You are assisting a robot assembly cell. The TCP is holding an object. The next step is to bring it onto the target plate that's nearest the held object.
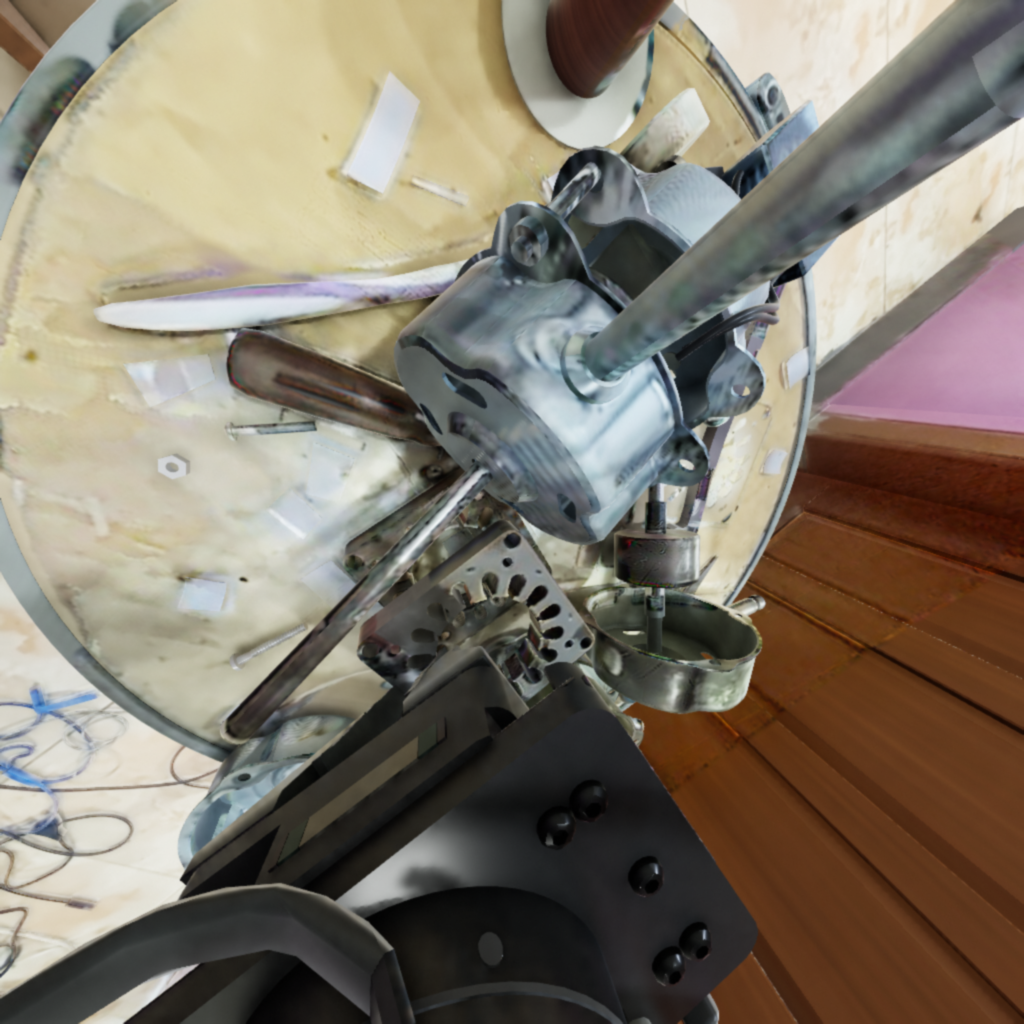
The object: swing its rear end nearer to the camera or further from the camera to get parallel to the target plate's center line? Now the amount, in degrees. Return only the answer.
4° further
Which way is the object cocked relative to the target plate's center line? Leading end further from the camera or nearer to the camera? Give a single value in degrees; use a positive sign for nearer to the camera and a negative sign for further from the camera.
-4
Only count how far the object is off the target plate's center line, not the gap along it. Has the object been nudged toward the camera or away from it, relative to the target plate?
Away from it
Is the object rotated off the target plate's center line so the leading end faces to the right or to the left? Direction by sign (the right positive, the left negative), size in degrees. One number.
0
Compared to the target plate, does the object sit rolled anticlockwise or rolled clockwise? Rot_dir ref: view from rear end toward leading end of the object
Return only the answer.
Anticlockwise
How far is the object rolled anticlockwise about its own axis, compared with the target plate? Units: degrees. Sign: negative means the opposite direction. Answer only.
3
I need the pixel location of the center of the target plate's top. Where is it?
[460, 569]
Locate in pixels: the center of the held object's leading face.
[483, 628]
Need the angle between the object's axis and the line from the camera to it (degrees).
38
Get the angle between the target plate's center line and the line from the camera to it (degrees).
32
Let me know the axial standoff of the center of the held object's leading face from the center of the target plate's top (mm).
21.2
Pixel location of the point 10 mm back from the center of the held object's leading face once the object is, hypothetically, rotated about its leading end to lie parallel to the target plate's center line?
[489, 644]
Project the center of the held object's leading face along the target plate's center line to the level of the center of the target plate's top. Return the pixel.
[471, 601]
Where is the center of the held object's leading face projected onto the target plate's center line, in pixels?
[471, 594]
